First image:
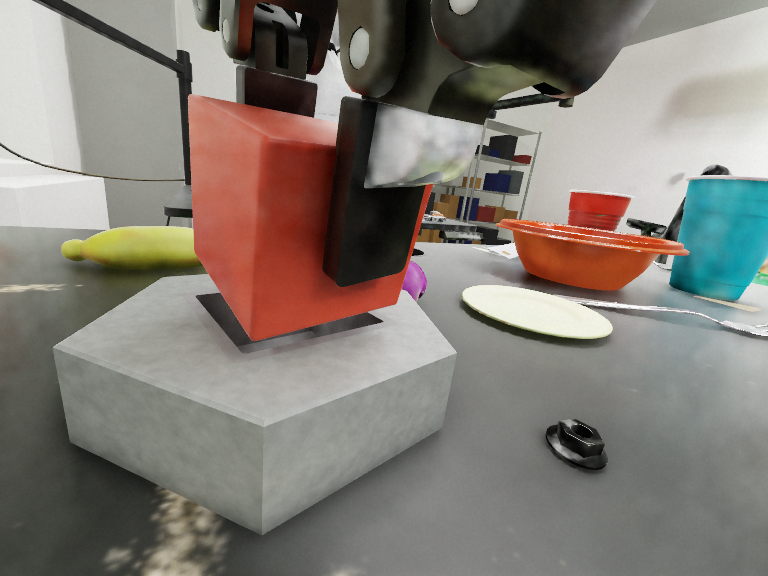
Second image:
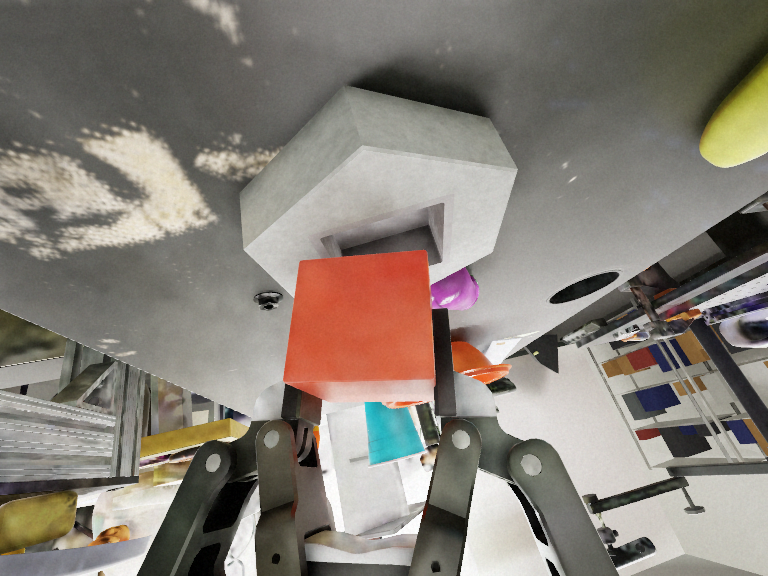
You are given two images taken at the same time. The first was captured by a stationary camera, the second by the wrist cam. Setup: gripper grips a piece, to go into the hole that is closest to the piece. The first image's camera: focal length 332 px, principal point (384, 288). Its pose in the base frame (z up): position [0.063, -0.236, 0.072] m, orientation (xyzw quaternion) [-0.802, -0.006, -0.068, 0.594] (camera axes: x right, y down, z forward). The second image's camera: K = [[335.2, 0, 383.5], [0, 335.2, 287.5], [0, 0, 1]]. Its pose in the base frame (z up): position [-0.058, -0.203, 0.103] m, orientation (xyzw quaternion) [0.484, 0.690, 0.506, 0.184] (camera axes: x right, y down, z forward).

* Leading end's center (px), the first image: (296, 279)
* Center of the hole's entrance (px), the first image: (288, 308)
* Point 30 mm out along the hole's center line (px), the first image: (291, 222)
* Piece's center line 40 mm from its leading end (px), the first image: (313, 144)
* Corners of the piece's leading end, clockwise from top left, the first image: (193, 253), (322, 242), (397, 305), (251, 344)
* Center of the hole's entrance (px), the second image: (389, 252)
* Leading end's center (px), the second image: (373, 283)
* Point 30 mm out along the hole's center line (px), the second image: (408, 314)
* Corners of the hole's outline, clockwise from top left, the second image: (319, 238), (444, 201), (442, 262), (349, 288)
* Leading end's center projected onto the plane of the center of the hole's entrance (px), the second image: (366, 255)
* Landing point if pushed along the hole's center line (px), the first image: (294, 320)

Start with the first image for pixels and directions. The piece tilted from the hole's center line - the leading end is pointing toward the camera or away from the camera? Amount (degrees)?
Away, 14°

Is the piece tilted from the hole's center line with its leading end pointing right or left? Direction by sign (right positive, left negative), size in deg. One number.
-4

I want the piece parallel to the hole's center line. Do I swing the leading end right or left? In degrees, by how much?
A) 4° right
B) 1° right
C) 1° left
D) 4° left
A

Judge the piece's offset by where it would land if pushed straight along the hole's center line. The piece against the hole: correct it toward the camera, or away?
away

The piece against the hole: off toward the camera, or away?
toward the camera
